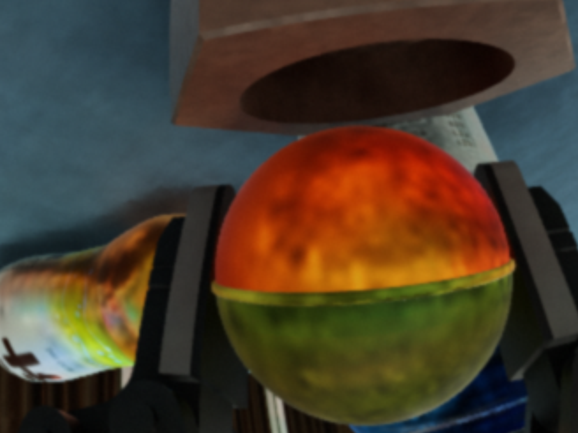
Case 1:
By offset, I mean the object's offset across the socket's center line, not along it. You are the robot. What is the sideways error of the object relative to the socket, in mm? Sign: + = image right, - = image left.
-5.2 mm
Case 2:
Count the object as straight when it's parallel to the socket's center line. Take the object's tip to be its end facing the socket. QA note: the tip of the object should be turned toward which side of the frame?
Left
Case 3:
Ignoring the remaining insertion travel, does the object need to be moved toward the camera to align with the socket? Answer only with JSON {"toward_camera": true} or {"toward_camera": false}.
{"toward_camera": true}
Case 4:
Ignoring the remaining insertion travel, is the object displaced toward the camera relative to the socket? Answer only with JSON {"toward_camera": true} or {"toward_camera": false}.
{"toward_camera": false}
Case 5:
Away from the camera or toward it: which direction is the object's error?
Away from the camera.
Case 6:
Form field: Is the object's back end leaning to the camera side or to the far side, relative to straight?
The back end leans 4° to the camera side.
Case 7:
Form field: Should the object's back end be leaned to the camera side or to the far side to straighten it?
The back end should be leaned 4° to the far side.
